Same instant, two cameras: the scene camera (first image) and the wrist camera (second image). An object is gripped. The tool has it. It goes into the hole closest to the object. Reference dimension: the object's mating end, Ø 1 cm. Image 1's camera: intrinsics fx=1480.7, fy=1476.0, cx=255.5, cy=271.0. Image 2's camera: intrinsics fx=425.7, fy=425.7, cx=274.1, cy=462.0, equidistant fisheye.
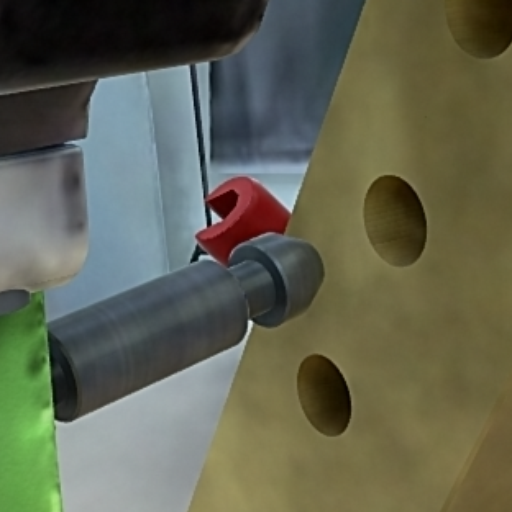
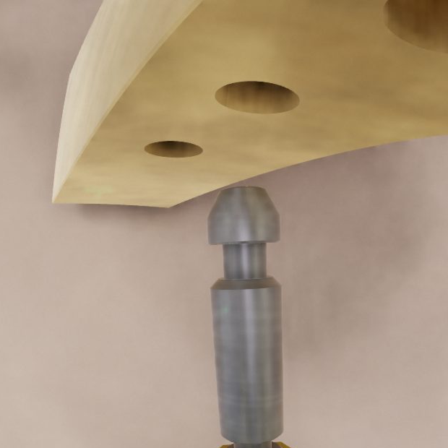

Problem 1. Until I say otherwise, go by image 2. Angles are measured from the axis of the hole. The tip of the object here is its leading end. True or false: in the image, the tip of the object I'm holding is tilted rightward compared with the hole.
False
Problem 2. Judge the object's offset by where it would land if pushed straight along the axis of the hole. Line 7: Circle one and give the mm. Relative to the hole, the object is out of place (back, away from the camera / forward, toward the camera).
Back, away from the camera, 2.8 mm
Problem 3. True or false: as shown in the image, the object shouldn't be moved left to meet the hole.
True
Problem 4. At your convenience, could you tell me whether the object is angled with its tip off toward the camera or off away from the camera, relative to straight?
Toward
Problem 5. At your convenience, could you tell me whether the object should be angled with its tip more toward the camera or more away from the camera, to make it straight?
Away
